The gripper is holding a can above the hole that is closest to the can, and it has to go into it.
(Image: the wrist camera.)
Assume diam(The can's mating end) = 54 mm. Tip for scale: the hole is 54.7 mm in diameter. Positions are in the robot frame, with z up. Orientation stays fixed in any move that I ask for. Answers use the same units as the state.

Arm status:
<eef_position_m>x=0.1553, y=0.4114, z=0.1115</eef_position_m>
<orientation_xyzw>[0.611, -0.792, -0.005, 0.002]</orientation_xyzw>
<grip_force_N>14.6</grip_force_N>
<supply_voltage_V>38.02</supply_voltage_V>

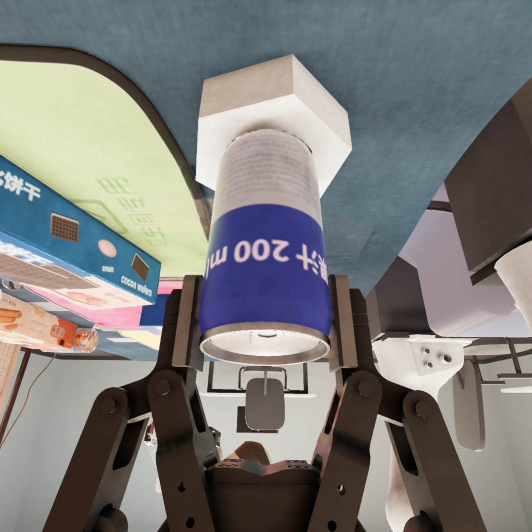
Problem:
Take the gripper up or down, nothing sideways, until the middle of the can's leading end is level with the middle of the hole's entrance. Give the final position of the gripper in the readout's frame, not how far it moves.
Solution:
x=0.1553, y=0.4114, z=0.1057

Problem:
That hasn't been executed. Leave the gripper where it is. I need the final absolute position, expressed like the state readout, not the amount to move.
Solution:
x=0.1553, y=0.4114, z=0.1115
